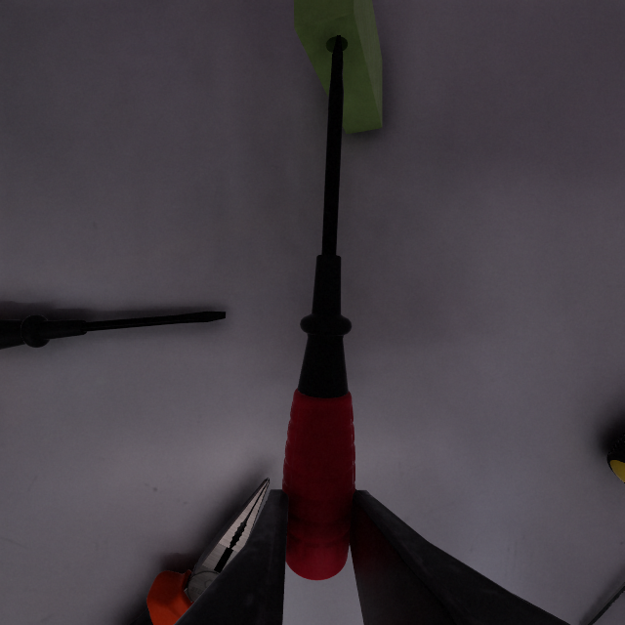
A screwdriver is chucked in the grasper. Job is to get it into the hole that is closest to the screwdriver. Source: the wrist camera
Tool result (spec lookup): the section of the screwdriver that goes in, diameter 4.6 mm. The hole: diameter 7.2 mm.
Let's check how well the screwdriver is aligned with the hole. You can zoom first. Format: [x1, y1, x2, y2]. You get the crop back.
[250, 0, 410, 160]
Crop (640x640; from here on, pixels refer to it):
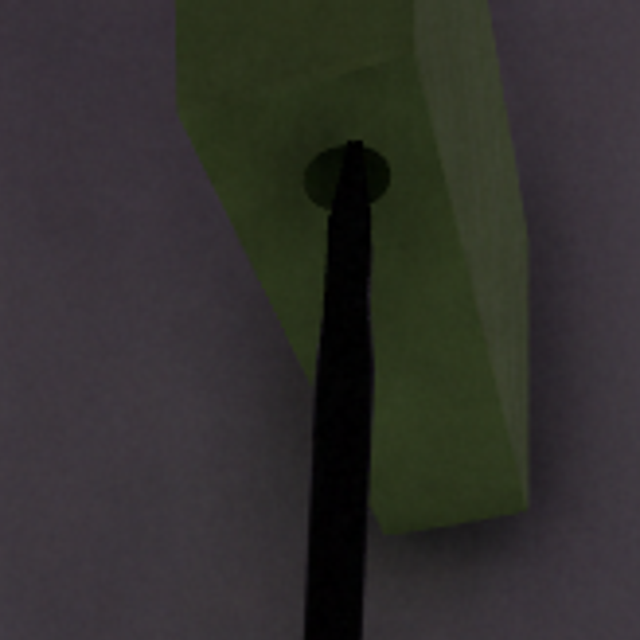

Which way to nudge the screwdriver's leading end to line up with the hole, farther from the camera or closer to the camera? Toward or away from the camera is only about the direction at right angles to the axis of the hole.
Farther

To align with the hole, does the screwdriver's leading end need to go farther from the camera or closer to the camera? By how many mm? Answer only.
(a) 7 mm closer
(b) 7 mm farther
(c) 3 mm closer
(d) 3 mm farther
b

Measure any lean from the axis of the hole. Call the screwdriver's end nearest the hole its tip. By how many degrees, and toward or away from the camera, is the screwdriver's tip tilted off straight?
1.7 degrees, away from the camera.

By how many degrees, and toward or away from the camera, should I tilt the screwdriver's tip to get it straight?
1.7 degrees, toward the camera.

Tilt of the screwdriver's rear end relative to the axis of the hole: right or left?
Left

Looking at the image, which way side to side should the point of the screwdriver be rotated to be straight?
Left

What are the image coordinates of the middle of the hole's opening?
[346, 179]

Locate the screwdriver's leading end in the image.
[354, 146]

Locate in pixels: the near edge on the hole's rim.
[346, 144]

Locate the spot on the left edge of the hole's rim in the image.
[302, 183]

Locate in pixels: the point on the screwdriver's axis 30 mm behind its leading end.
[336, 553]

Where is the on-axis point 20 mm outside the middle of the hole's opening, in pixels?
[349, 438]

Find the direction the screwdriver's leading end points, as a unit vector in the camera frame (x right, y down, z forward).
[0.04, -1.00, -0.05]

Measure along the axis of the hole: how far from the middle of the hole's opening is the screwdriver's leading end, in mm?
3 mm

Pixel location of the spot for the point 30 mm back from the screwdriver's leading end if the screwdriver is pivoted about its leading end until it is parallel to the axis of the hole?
[358, 558]

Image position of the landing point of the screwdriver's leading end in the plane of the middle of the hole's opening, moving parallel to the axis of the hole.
[354, 110]

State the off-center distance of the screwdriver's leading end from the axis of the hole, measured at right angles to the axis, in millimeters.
7 mm
